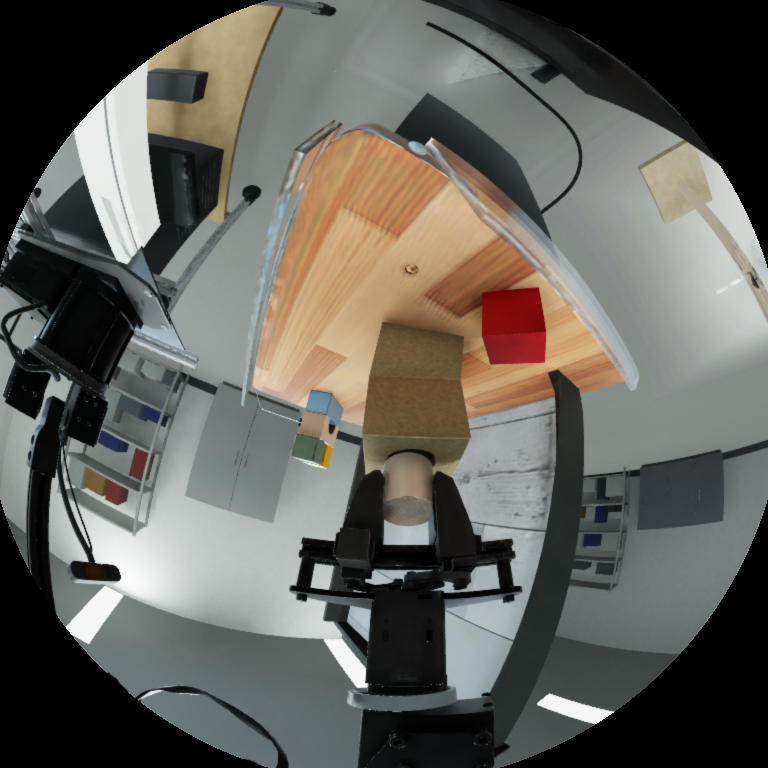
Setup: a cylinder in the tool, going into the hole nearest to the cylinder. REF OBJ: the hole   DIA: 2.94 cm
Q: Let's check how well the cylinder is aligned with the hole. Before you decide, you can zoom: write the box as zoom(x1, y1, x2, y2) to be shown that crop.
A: zoom(320, 410, 460, 550)
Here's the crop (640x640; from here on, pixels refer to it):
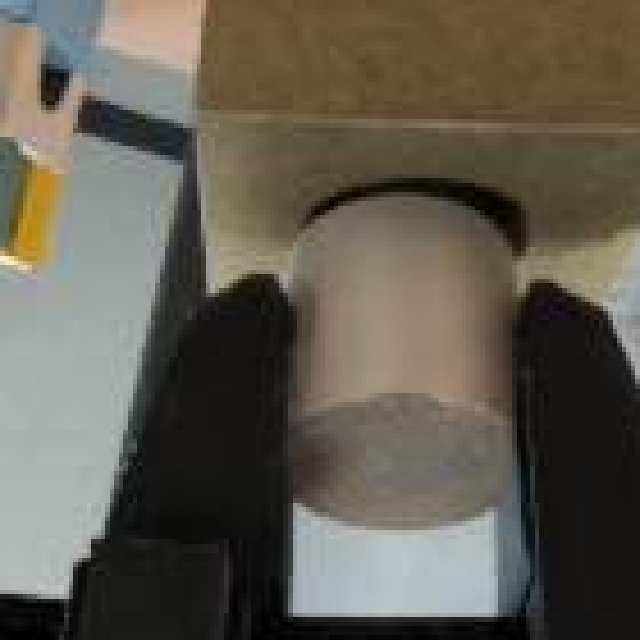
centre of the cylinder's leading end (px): [400, 270]
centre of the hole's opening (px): [417, 237]
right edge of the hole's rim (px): [533, 235]
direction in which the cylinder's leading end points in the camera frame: [0.06, -0.51, 0.86]
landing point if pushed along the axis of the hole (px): [400, 245]
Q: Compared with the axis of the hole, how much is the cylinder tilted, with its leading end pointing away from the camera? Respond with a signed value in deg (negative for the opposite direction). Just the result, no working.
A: +15
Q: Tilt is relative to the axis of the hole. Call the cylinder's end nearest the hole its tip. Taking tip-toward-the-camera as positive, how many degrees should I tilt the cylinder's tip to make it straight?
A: 15 degrees
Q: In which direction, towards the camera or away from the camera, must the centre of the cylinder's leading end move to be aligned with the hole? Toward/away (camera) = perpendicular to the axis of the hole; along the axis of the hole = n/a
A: towards
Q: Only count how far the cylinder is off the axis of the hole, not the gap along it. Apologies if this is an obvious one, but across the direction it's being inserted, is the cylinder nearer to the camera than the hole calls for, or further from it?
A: further
